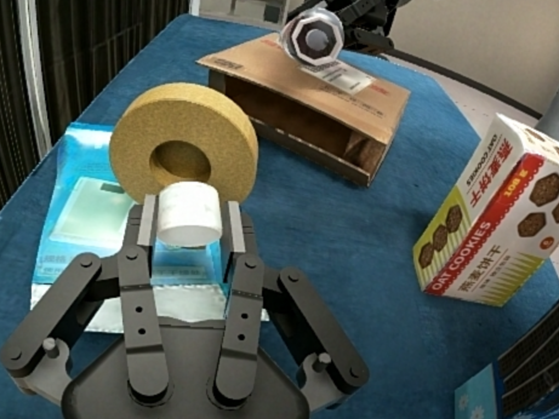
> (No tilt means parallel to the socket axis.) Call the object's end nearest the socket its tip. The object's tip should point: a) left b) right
b
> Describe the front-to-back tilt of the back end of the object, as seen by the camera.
Leaning away from the camera
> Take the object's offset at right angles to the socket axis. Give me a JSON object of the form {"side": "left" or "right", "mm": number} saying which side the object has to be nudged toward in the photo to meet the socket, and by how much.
{"side": "left", "mm": 9.8}
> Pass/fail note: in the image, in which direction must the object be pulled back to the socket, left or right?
Left
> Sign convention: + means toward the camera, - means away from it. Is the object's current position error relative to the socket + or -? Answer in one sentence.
The error is +.
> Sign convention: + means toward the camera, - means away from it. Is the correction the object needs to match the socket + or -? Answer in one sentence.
The correction is -.
